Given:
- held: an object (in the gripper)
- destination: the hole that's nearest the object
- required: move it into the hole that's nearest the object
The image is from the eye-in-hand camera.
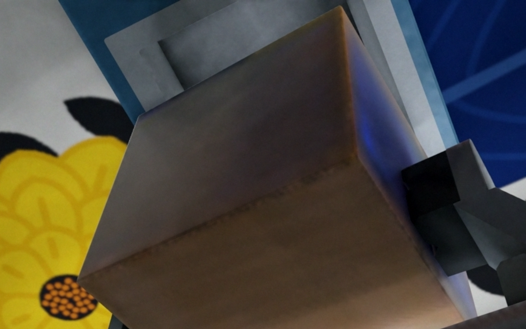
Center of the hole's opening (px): (285, 99)
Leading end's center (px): (294, 149)
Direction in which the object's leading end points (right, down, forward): [0.05, -0.63, 0.78]
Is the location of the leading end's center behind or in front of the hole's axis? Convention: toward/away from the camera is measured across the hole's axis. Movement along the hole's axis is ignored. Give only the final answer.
Behind
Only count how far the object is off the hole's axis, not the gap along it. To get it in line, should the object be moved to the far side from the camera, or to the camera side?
To the camera side, 8.7 mm.
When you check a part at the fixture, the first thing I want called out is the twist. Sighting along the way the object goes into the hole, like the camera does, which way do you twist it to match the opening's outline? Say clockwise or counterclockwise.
clockwise
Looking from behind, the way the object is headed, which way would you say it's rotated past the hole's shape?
Counterclockwise.
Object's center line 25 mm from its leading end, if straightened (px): (307, 190)
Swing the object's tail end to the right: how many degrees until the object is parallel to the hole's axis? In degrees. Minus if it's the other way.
12
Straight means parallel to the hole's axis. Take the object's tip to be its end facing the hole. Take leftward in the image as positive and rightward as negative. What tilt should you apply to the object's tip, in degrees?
12°
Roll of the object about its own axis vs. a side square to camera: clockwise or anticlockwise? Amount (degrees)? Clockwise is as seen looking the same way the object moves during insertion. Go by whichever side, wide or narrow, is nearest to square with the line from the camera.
32° anticlockwise
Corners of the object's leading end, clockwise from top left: (137, 115), (340, 3), (442, 182), (260, 256)
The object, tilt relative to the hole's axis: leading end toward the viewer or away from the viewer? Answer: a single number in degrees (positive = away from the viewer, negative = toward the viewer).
-11
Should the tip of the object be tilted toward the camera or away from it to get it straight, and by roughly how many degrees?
Away from the camera, 11°
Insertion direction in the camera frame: [-0.09, -0.42, 0.90]
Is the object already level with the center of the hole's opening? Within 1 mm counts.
No
